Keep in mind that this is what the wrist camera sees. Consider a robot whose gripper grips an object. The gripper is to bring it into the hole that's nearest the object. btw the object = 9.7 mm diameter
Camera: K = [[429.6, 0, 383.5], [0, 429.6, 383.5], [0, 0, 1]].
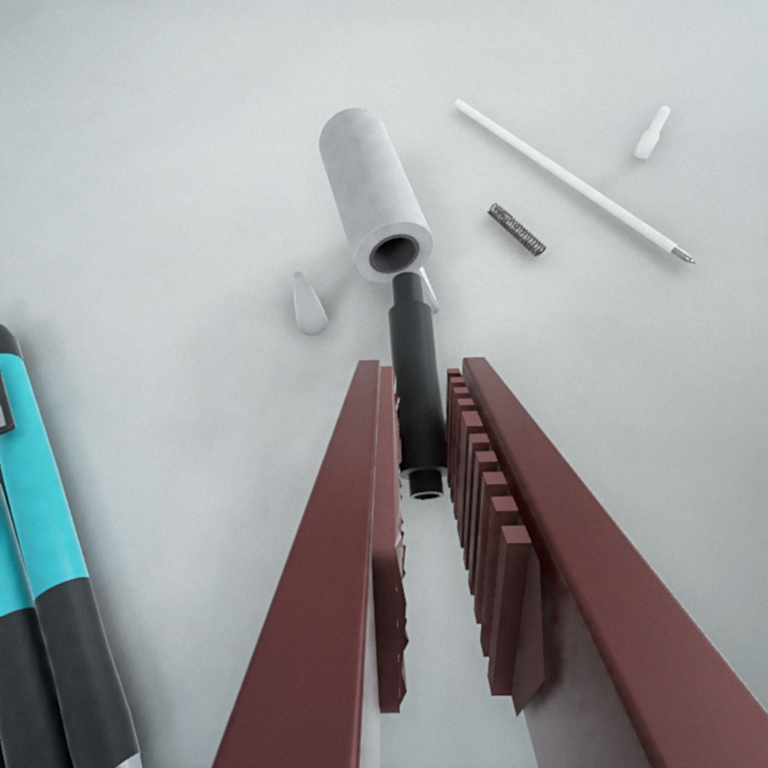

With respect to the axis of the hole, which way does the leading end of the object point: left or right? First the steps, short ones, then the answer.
Leading end at (406, 282)
30 mm back along its center line: (418, 402)
If it were straight, that would be at (450, 398)
The difference has a component of 31.6 px left
At about 5.18 px/mm, that's 31.6 / 5.18 = 6.1 mm
Its tail end leans asin(6.1 / 30) = 12° that way, so its leading end points right
=> right
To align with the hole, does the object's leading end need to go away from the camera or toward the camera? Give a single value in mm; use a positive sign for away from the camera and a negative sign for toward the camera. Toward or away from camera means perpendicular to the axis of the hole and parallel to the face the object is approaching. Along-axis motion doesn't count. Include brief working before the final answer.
Leading end at (406, 282), hole at (394, 254)
Gap along the axis ≈ 8.4 mm
Pushed straight in, it lands at (396, 255)
Its miss has a component of 1.4 px away from the camera
Scale that way ≈ 2.96 px/mm
Offset = 1.4 / 2.96 = 0.5 mm
=> -0.5
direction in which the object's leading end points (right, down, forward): [-0.05, -0.89, 0.46]
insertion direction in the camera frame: [-0.26, -0.86, 0.45]
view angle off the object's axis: 50°
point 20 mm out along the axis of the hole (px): (419, 322)
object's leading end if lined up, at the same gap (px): (404, 281)
